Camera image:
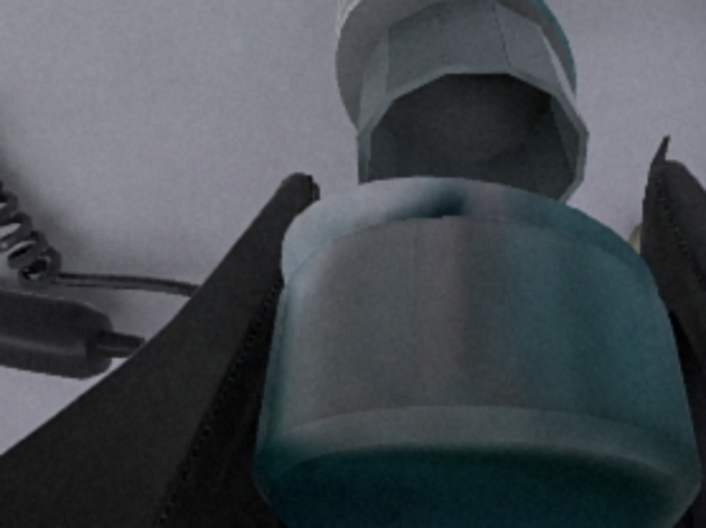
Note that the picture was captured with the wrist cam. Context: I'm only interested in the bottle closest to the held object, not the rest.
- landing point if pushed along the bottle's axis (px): (454, 159)
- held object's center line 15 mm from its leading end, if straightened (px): (484, 426)
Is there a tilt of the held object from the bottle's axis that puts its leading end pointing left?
no
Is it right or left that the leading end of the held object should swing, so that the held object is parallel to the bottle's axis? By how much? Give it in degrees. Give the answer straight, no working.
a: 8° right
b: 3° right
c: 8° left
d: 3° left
c
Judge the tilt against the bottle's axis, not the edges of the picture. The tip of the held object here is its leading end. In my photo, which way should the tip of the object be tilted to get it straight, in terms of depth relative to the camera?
Away from the camera
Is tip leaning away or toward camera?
toward
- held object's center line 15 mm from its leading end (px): (462, 441)
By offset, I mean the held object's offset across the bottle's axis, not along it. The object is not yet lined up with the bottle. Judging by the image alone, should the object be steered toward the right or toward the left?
Toward the right
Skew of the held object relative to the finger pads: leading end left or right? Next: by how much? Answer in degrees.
2° right
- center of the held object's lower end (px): (470, 311)
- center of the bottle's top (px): (473, 162)
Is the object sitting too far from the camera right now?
No
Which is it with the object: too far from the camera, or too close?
Too close to the camera, 0.9 mm.
